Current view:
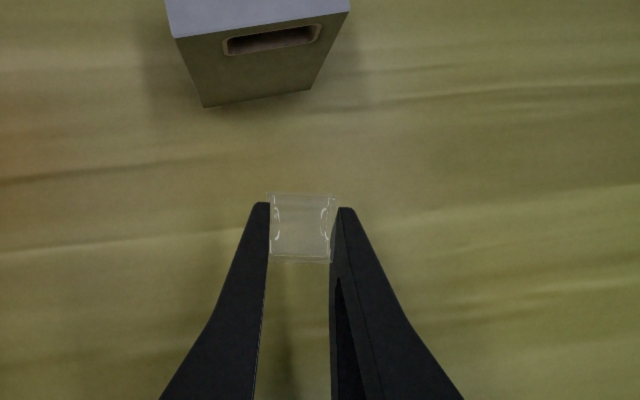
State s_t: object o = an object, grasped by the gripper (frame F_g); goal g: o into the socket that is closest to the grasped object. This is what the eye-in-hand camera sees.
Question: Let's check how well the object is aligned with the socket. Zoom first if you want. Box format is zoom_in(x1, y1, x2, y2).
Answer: zoom_in(130, 0, 520, 390)
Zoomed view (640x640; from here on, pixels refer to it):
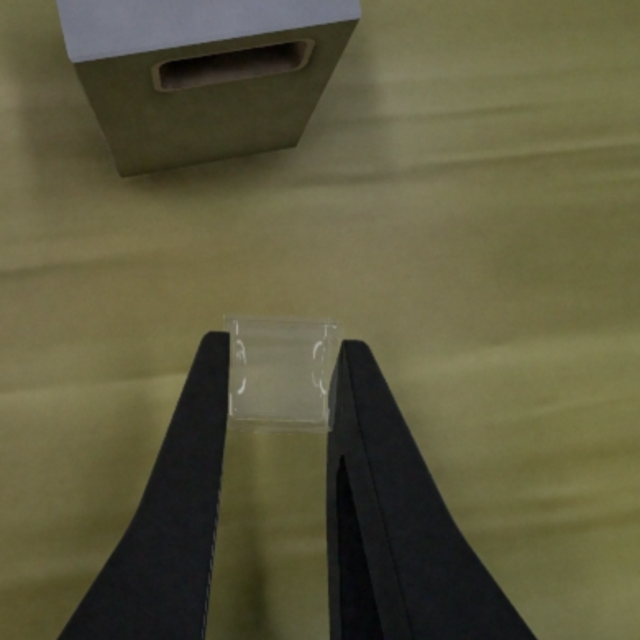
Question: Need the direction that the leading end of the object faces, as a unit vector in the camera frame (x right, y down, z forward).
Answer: [0.06, -0.99, -0.14]
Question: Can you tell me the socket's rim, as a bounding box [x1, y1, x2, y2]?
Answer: [158, 39, 309, 91]
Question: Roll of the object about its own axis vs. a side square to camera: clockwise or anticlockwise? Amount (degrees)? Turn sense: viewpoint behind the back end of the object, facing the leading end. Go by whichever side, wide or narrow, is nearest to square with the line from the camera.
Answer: 5° clockwise
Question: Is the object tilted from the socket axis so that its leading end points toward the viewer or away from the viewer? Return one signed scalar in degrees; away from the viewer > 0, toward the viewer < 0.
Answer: -8
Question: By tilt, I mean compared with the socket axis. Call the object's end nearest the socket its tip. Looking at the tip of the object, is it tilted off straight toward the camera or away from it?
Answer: Toward
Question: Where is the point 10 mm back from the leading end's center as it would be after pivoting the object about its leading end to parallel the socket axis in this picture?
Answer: (298, 388)
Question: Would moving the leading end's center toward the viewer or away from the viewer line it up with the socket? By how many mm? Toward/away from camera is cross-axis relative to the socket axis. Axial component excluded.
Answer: 1 mm toward
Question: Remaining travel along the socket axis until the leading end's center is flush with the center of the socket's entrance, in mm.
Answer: 36 mm
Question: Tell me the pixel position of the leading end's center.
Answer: (283, 318)
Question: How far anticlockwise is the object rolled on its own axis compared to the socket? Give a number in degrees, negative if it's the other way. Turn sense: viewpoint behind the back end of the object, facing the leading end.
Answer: 3
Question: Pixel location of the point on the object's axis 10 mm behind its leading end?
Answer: (279, 388)
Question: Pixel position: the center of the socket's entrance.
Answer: (233, 66)
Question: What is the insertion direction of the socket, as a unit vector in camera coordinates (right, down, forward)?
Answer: [-0.21, -0.98, 0.00]
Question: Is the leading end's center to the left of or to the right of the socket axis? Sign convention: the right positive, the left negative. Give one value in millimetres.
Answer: 0
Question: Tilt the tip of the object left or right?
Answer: Left
